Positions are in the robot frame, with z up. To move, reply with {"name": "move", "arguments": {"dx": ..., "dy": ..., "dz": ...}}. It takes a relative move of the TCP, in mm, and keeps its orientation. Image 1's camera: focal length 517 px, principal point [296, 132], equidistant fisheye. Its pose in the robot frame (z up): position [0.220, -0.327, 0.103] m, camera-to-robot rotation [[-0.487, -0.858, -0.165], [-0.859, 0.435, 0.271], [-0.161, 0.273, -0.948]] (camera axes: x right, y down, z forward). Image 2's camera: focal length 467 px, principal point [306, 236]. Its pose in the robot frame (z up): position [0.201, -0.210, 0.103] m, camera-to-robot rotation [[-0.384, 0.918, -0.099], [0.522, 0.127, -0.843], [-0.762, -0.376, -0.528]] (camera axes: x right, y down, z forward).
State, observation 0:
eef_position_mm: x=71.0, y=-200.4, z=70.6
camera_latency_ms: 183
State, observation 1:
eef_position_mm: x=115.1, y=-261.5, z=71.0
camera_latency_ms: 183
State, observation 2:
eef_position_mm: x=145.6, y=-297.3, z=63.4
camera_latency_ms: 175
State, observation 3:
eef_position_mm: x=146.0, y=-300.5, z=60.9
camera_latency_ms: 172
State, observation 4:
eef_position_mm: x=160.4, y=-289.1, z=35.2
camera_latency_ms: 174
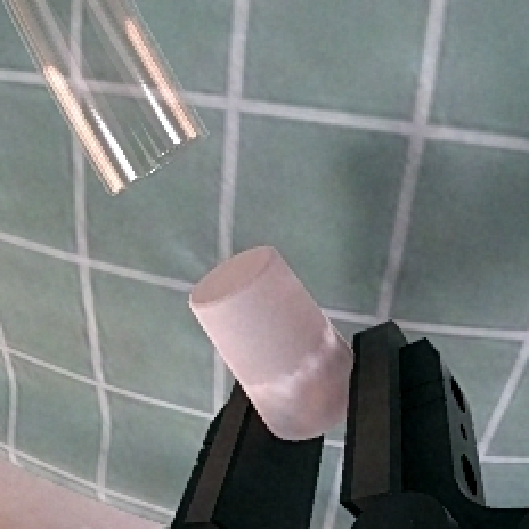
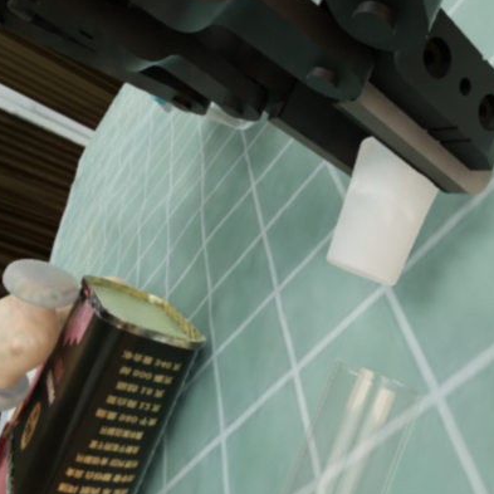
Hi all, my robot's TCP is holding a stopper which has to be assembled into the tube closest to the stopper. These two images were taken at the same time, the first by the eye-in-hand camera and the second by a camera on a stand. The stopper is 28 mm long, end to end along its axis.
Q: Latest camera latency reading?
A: 174 ms

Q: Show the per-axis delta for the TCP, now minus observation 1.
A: x=45.3, y=-27.6, z=-35.8
